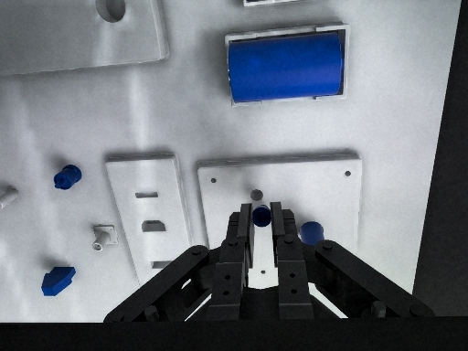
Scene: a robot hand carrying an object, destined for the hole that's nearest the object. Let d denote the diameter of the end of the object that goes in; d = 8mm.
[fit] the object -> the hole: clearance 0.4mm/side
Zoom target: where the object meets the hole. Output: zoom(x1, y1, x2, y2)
zoom(220, 150, 320, 250)
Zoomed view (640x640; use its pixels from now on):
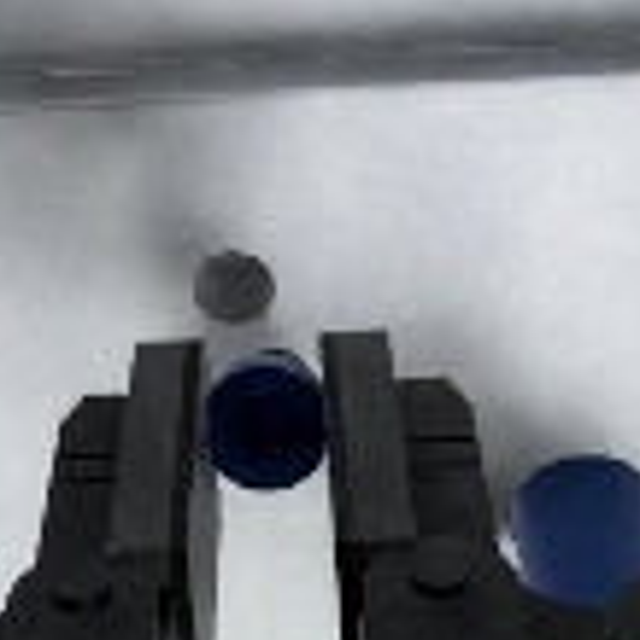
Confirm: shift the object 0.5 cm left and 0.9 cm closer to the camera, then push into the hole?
No. Swing the object's back end 2° right and 23° farther from the camera, pivoting on its leading end. Then make that move, and guide it straight in.
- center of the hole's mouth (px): (232,288)
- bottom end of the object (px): (275,384)
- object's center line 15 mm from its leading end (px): (270,406)
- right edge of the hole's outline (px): (273,290)
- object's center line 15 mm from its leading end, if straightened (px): (274,462)
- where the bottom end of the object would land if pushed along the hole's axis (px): (276,357)
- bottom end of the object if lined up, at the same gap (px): (231,315)
